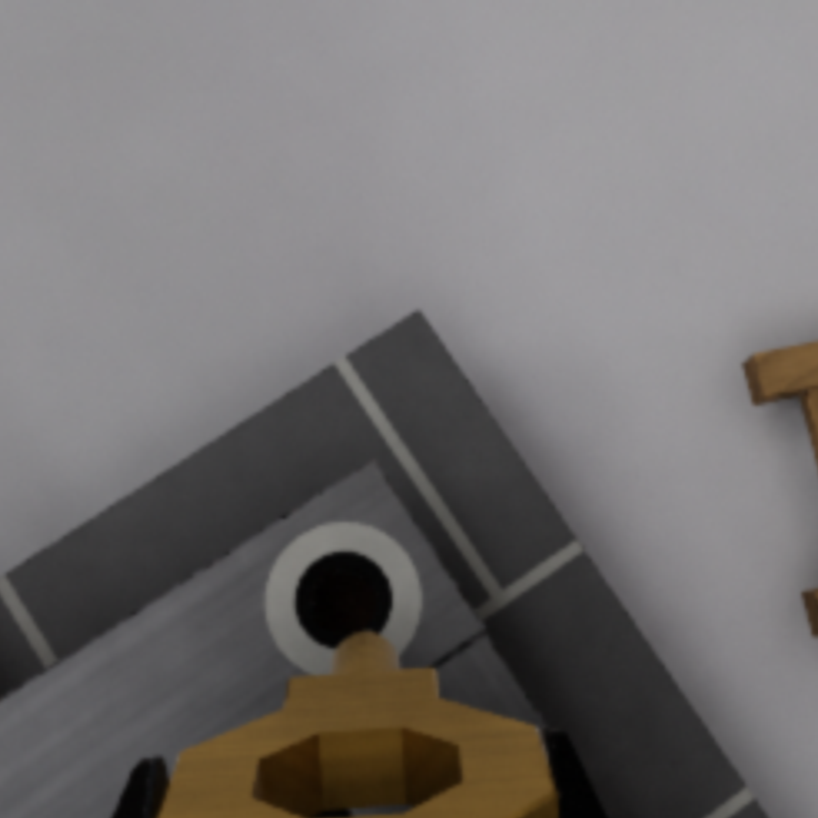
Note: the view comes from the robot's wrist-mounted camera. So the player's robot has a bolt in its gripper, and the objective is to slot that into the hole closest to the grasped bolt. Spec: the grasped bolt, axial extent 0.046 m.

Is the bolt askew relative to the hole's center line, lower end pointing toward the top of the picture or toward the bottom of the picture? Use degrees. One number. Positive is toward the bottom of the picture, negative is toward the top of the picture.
-20
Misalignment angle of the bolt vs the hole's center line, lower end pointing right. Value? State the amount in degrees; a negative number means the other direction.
1
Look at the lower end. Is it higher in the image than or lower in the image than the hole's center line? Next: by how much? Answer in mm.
Lower, 4.8 mm
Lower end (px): x=366, y=649
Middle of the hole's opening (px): x=343, y=600
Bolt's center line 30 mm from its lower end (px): x=361, y=795
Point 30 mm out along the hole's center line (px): x=340, y=580
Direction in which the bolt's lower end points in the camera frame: [-0.07, -0.14, 0.99]
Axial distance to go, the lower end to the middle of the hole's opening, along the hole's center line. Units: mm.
Can't tell exactly when looking along the axis: probably 0 to 16 mm. A look from the side would settle it.
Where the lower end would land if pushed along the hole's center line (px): x=365, y=651
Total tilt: 21°
